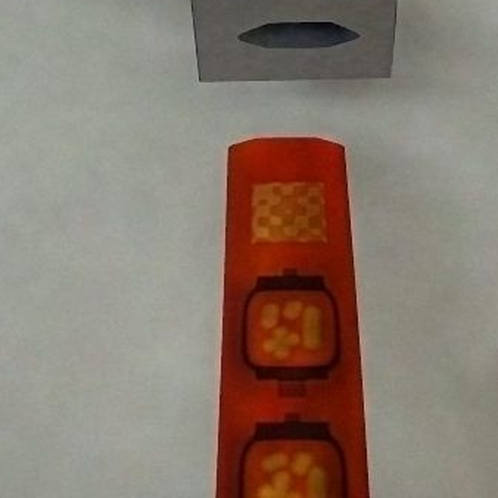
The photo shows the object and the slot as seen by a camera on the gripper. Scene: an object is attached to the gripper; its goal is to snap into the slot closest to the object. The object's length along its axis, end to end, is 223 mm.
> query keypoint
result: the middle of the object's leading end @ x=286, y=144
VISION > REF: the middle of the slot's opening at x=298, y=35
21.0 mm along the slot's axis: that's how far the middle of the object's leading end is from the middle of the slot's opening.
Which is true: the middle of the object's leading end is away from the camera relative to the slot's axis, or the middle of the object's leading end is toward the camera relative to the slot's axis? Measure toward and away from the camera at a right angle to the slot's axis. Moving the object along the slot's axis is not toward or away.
away

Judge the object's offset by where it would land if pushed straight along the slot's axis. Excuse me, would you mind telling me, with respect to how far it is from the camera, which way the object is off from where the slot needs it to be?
Too far from the camera

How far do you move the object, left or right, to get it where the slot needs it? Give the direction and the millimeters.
2.9 mm right

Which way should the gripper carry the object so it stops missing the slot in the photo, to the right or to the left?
It should carry it to the right.

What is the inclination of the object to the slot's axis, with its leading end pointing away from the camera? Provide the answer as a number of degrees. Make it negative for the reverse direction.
5

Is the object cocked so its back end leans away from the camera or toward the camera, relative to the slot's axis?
toward
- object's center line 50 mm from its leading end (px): x=290, y=371
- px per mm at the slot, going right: 5.1
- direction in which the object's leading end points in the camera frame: [0.02, -0.68, 0.73]
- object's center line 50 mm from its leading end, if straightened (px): x=290, y=386
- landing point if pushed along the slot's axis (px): x=284, y=63
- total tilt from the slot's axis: 5°
